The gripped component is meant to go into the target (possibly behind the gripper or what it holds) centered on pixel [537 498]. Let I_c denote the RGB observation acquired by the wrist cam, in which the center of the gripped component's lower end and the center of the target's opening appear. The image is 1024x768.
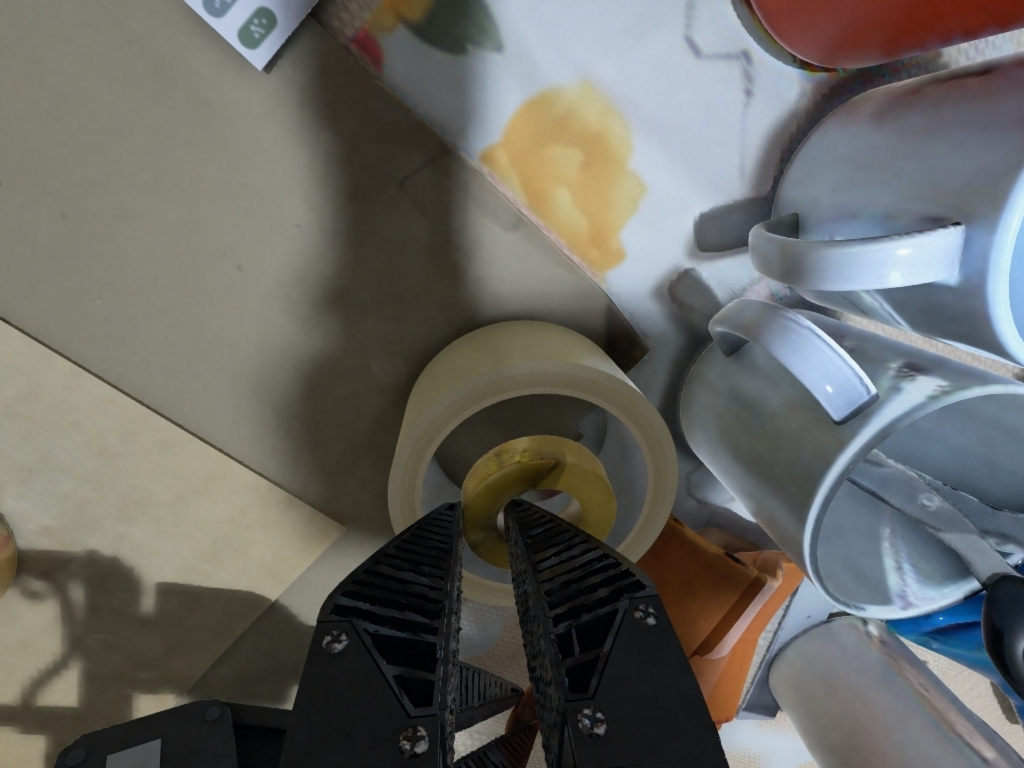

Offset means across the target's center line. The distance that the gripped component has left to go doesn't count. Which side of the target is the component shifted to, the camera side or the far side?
The camera side, 5 mm.

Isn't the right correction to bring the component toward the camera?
No

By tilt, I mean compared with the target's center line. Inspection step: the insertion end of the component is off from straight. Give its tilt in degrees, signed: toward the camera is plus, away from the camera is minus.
8°
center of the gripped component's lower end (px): (534, 493)
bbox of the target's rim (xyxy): [421, 393, 647, 585]
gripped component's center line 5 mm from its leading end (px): (536, 504)
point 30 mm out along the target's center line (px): (553, 564)
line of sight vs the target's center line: 37°
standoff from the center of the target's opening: 4 mm
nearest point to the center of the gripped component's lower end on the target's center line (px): (538, 505)
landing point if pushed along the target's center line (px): (532, 486)
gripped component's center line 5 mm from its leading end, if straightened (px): (536, 502)
